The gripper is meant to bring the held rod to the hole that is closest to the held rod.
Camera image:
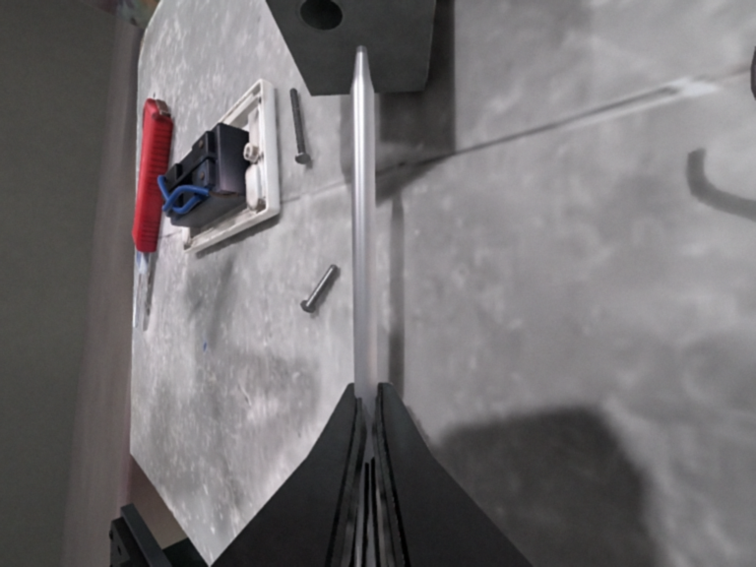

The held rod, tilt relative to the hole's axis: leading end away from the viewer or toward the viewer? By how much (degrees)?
4° toward
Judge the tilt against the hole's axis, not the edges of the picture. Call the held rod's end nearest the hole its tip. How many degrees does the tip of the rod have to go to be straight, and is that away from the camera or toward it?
4°, away from the camera
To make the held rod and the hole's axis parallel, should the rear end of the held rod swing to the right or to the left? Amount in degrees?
1° left
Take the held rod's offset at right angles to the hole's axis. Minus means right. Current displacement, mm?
-9.4 mm
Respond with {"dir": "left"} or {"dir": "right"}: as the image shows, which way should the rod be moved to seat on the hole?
{"dir": "left"}
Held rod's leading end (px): [361, 48]
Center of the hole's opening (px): [321, 14]
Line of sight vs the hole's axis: 52°
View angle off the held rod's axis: 59°
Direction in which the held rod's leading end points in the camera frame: [-0.01, -1.00, -0.05]
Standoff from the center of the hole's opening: 7.5 mm
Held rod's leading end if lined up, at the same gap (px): [321, 46]
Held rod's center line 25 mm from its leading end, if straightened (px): [362, 152]
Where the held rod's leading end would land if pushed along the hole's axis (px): [361, 17]
